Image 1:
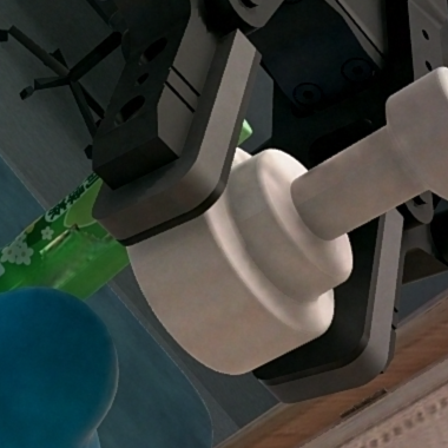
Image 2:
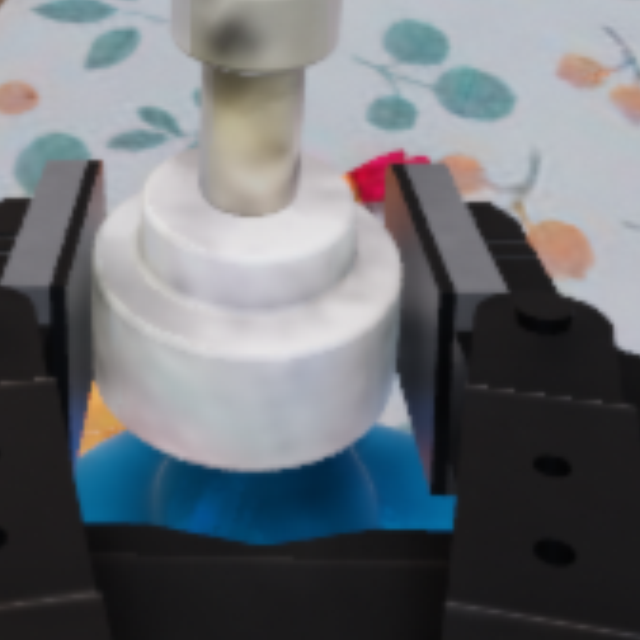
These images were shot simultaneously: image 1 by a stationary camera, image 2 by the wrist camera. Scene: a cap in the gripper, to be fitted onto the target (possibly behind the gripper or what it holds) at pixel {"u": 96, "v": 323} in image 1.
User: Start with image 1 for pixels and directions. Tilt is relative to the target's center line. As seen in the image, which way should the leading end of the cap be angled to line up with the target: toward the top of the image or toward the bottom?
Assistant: bottom
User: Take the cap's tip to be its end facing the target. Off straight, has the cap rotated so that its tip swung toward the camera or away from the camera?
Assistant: Away from the camera
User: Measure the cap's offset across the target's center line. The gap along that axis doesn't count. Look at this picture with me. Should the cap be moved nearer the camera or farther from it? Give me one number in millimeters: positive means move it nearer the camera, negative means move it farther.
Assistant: +2 mm
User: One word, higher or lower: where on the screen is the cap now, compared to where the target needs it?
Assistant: lower
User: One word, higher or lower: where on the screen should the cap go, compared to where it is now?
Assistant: higher
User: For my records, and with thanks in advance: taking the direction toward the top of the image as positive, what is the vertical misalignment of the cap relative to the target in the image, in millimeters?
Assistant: -4 mm
